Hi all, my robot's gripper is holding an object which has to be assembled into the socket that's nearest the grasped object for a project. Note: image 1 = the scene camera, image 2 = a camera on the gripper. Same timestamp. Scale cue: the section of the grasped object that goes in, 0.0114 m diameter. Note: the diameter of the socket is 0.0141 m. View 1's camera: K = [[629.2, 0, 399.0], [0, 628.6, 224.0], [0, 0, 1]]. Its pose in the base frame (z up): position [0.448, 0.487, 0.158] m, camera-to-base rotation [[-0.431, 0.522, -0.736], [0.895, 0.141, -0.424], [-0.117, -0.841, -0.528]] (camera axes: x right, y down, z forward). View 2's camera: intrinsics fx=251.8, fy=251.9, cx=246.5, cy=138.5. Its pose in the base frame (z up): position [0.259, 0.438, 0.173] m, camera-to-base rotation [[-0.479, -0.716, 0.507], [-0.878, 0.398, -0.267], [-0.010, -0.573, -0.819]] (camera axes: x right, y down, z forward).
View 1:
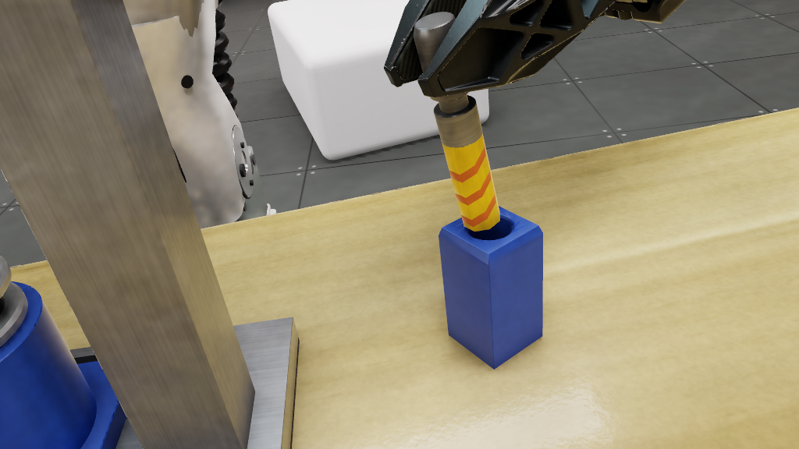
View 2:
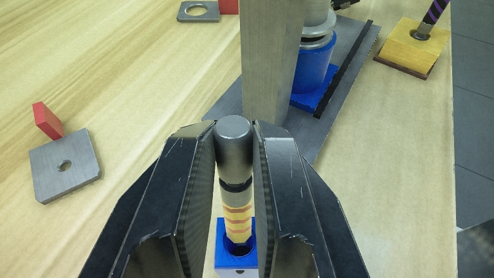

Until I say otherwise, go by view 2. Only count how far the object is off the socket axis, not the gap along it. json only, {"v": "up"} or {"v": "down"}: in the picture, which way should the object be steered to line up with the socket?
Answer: {"v": "down"}
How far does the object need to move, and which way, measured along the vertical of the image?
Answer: 3 mm toward the bottom
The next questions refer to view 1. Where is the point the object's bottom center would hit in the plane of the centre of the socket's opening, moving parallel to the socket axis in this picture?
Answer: (482, 230)
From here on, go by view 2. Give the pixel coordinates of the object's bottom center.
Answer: (238, 231)
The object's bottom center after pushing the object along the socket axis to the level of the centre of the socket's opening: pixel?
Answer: (239, 233)
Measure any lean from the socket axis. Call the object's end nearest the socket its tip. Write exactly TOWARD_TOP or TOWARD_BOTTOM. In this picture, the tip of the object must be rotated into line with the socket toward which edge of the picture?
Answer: TOWARD_TOP
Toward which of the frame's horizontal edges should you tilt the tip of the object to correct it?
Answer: Toward the top edge
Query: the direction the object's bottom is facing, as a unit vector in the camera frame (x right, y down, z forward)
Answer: [0.01, 0.71, 0.70]
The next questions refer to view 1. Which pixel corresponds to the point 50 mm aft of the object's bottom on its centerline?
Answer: (447, 76)
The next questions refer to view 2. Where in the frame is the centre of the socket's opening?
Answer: (239, 240)
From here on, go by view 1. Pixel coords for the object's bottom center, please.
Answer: (482, 219)
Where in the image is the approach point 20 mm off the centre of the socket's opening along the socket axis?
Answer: (486, 171)
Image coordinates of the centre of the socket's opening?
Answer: (489, 226)
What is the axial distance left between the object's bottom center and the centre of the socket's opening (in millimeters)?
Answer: 4 mm
